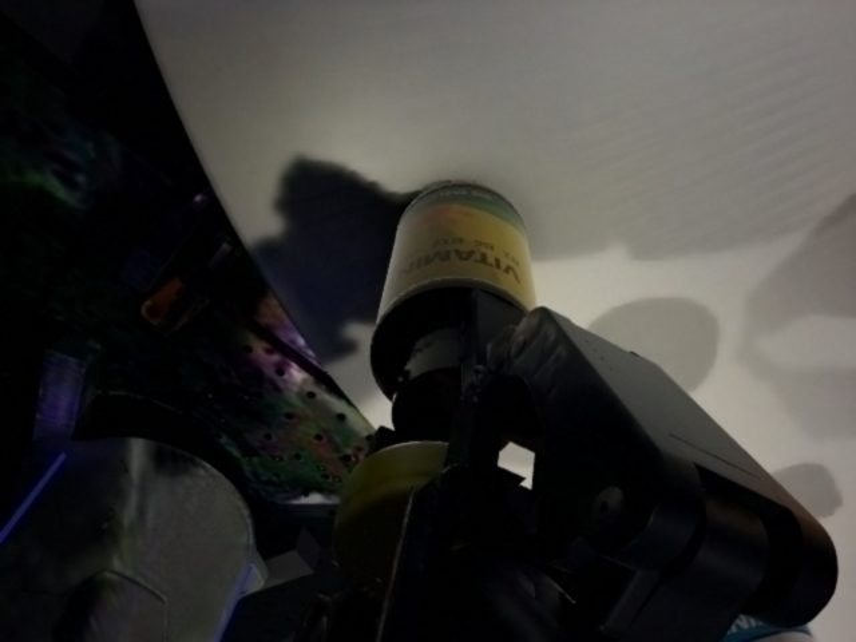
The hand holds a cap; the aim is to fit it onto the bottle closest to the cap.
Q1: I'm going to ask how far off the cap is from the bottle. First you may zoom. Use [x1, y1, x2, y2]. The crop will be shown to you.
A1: [260, 300, 580, 620]
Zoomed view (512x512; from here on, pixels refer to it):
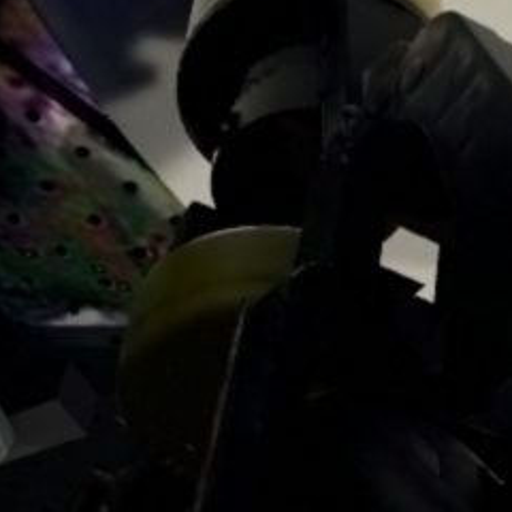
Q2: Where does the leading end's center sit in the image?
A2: (270, 328)
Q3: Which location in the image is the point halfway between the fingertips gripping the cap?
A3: (305, 126)
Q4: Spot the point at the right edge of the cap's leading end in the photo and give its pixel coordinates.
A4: (410, 335)
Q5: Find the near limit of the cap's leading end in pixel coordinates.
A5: (275, 225)
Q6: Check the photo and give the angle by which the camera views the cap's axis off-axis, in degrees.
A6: 49°
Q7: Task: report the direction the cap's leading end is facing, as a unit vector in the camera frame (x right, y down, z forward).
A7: [0.04, -0.54, 0.84]
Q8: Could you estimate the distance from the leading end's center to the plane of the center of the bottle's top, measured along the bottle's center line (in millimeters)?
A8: 25 mm
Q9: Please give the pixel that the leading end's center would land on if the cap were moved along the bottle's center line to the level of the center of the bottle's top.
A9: (279, 210)
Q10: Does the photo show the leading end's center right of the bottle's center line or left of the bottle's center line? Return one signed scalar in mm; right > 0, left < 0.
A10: -5
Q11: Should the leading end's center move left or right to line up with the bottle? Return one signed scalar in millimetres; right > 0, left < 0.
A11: 5
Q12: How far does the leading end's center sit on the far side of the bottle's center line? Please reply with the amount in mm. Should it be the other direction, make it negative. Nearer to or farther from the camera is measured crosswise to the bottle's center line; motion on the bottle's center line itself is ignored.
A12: 5
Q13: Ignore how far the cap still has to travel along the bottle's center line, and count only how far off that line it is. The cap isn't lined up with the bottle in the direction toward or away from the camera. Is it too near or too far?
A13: Too far
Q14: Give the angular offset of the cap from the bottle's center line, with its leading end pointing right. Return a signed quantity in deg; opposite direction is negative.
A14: -1
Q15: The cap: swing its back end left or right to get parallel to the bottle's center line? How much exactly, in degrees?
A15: left, 1°
